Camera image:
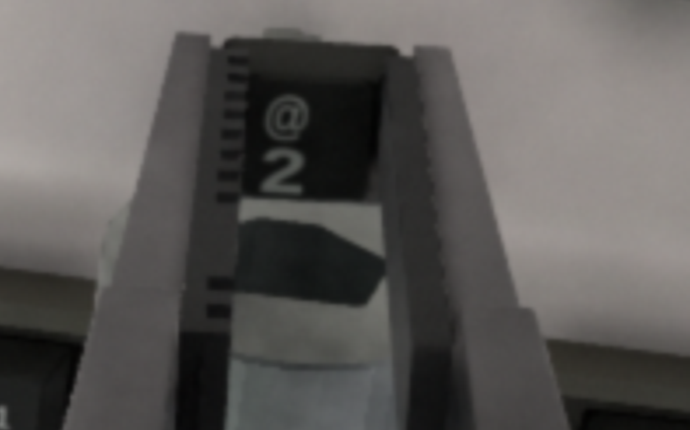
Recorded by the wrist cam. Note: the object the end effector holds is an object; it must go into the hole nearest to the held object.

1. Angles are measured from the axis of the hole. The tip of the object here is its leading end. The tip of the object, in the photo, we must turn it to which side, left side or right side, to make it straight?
left
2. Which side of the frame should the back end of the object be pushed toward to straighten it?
Right
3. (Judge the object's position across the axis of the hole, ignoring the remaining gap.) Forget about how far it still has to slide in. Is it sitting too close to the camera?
Yes
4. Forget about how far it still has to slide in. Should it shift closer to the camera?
No
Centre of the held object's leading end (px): (301, 207)
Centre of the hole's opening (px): (288, 258)
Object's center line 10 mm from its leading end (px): (307, 121)
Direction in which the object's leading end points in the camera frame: [-0.06, 0.93, 0.37]
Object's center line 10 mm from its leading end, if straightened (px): (314, 123)
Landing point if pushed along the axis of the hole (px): (290, 274)
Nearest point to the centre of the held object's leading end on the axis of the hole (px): (298, 192)
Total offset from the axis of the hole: 0.32 cm
